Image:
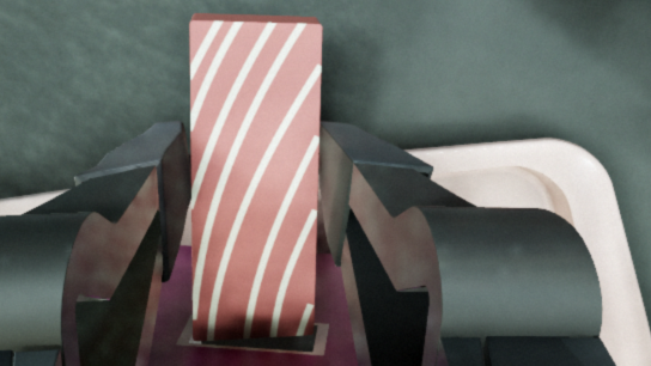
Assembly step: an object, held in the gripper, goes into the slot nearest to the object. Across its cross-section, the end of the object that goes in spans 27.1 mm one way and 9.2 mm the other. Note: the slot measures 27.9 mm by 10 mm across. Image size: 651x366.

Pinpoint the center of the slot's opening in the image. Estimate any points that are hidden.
(254, 334)
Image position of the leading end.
(253, 327)
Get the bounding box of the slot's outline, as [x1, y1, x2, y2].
[188, 317, 317, 352]
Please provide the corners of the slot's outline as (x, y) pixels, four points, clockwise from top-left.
(200, 317), (317, 325), (312, 352), (188, 343)
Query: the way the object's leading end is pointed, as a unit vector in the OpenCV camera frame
[-0.03, 0.98, 0.18]
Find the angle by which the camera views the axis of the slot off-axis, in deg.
57°
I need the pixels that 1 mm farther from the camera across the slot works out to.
2.6
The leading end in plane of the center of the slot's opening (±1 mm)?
Yes
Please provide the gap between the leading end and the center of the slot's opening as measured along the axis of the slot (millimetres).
0.1 mm
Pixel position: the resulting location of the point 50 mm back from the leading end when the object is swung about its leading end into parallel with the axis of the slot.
(250, 118)
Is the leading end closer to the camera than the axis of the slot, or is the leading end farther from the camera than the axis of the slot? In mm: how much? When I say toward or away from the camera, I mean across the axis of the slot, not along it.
Farther, 2.5 mm
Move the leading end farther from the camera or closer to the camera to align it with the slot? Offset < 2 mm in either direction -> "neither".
Closer
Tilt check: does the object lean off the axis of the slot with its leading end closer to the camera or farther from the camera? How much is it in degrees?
Farther, 1°
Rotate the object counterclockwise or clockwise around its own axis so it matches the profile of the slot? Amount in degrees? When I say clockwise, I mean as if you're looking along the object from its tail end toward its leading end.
Clockwise, 13°
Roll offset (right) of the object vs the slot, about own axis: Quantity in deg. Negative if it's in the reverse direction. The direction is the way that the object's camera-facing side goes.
13
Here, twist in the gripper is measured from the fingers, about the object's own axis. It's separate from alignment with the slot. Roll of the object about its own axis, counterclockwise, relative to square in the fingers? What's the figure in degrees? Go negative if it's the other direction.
1
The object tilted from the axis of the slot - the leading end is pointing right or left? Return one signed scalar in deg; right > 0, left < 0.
-1
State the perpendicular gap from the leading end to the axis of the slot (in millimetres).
2.6 mm
